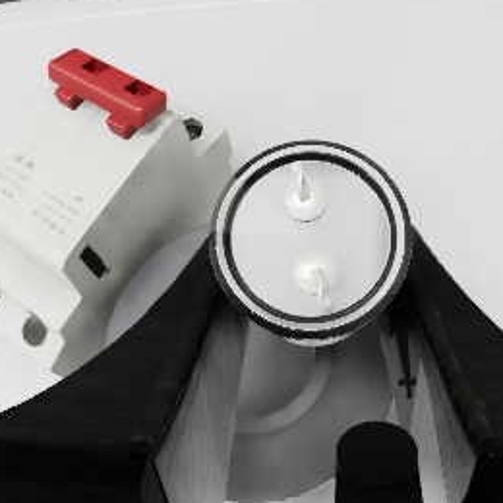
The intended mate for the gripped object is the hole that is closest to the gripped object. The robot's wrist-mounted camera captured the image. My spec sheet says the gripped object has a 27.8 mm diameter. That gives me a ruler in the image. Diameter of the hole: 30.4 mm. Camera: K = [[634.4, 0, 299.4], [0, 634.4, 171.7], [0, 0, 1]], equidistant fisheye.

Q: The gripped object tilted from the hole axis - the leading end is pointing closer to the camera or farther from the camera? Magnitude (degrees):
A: 12.2° farther
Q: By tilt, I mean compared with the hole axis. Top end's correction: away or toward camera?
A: away
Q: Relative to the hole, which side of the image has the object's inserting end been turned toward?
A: Right
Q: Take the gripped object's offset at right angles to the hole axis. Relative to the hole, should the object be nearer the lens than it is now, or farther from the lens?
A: Nearer
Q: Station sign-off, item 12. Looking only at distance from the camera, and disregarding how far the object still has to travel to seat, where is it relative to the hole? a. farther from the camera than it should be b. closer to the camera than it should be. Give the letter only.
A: a
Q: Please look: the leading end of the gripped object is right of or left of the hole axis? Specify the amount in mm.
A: 17 mm right
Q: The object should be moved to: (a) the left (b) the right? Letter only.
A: a
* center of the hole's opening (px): [247, 351]
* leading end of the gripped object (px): [313, 277]
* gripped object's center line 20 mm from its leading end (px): [312, 262]
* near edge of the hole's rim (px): [262, 416]
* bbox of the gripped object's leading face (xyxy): [245, 211, 381, 345]
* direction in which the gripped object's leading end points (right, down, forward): [0.03, 0.29, 0.96]
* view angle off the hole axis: 14.8°
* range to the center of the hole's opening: 14.4 cm
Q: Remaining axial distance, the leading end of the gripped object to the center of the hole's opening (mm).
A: Unclear from nearly end-on: probably 6 to 21 mm. A side view would settle it.
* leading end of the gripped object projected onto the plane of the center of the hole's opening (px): [314, 305]
